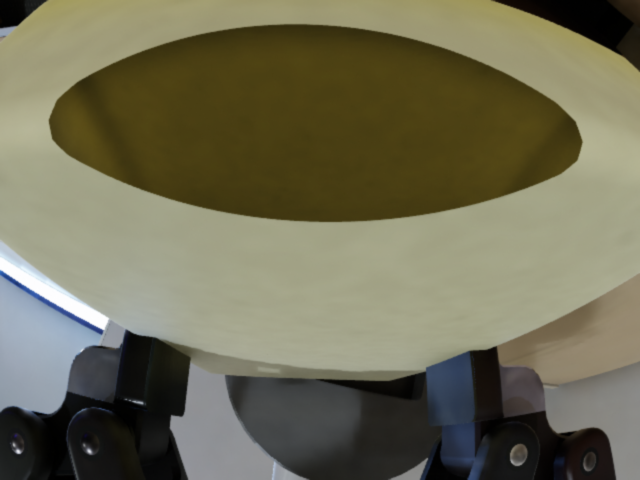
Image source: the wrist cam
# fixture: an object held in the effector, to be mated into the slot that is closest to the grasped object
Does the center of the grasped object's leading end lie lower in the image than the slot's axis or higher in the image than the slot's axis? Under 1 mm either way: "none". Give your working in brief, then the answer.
Leading end at (301, 348), slot at (355, 358)
Gap along the axis ≈ 33.8 mm
Pushed straight in, it lands at (299, 362)
Its miss has a component of 4.2 px toward the bottom of the picture
Scale that way ≈ 2.1 px/mm
Offset = 4.2 / 2.1 = 2.0 mm
So: lower
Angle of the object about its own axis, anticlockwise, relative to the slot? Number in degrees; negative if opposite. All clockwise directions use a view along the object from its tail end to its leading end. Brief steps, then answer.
Across its leading end, its midline runs from (210, 341) to (390, 350)
Matched to the slot, that would run from (215, 322) to (389, 369)
So it's rolled about 13° anticlockwise
So: 13
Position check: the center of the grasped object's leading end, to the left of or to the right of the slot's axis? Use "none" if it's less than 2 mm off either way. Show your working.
Leading end at (301, 348), slot at (355, 358)
Gap along the axis ≈ 33.8 mm
Pushed straight in, it lands at (299, 362)
Its miss has a component of 56.2 px to the left
Scale that way ≈ 2.17 px/mm
Offset = 56.2 / 2.17 = 25.9 mm
So: left
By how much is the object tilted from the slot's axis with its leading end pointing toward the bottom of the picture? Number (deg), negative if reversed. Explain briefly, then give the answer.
Leading end at (301, 348)
50 mm back along its center line: (306, 308)
If it were straight, that would be at (307, 305)
The difference has a component of 3.8 px toward the bottom of the picture
At about 4.33 px/mm, that's 3.8 / 4.33 = 0.9 mm
Its tail end leans asin(0.9 / 50) = 1° that way, so its leading end points toward the top of the picture
So: -1
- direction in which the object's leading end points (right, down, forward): [-0.08, 0.48, 0.87]
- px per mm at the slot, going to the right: 2.1
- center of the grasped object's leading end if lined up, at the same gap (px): (371, 343)
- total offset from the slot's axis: 26.0 mm
